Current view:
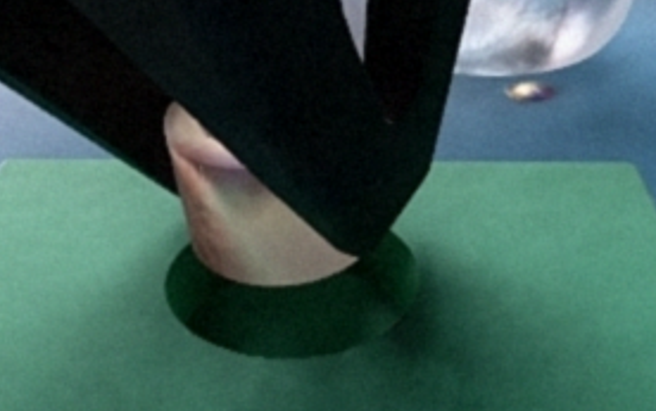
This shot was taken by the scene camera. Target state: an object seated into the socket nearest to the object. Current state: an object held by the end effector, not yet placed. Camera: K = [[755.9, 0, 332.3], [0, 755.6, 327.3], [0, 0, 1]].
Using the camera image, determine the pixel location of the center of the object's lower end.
(284, 224)
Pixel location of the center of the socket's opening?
(294, 273)
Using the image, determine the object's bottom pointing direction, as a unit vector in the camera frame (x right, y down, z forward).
[0.08, 0.72, 0.69]
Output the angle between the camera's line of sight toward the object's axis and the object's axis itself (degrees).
55
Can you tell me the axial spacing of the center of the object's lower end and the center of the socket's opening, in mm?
1.1
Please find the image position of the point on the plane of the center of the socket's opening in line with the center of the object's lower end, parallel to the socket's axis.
(285, 232)
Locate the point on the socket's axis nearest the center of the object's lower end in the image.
(293, 264)
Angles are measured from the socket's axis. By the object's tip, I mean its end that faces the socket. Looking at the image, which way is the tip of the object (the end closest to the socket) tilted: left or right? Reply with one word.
right
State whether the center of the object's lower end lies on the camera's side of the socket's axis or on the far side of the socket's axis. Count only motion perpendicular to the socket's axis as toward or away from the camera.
Far side
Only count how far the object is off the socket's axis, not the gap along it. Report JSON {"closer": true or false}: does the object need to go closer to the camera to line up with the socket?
{"closer": true}
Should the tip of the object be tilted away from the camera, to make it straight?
No
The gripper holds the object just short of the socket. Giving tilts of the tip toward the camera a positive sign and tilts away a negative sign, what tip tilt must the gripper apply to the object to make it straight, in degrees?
+4°
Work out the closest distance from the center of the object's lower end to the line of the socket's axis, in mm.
8.2
